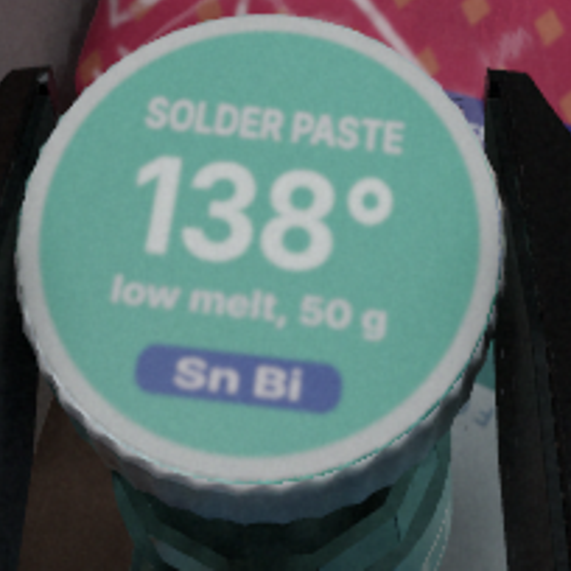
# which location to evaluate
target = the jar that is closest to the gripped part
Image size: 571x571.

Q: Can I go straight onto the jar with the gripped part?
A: Not yet. Tilt the gripped part's back end 3° left and 8° away from the camera, pivoting on its leading end. Shift the gripped part 2.8 mm left and 1.3 mm away from the camera. Then guide it straight on.

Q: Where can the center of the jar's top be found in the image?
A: [268, 400]

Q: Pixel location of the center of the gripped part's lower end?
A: [266, 280]

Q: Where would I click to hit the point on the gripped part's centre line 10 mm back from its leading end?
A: [261, 237]

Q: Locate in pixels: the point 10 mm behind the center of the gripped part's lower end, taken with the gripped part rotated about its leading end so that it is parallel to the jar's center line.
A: [250, 223]

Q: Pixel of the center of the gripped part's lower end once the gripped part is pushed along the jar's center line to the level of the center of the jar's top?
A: [300, 403]

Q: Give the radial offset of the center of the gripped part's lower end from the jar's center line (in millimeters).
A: 3.1
